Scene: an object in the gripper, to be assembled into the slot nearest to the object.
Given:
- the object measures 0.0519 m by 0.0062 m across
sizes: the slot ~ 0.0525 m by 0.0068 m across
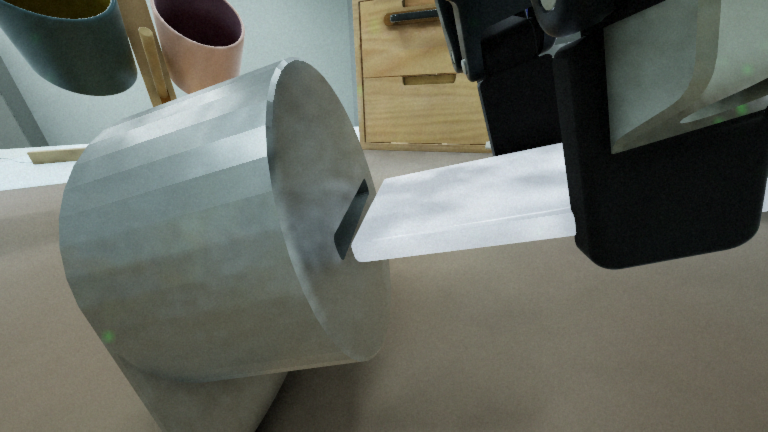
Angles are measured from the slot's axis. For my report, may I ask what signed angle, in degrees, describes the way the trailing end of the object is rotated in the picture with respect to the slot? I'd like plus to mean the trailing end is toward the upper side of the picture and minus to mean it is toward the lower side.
-3°
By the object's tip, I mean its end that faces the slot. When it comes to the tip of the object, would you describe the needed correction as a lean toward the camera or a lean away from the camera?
Toward
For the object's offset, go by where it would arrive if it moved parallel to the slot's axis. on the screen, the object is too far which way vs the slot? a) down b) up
a
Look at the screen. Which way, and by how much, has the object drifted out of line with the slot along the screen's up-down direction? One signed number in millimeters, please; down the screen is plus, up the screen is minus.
+1.9 mm
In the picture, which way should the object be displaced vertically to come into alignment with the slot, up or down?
Up
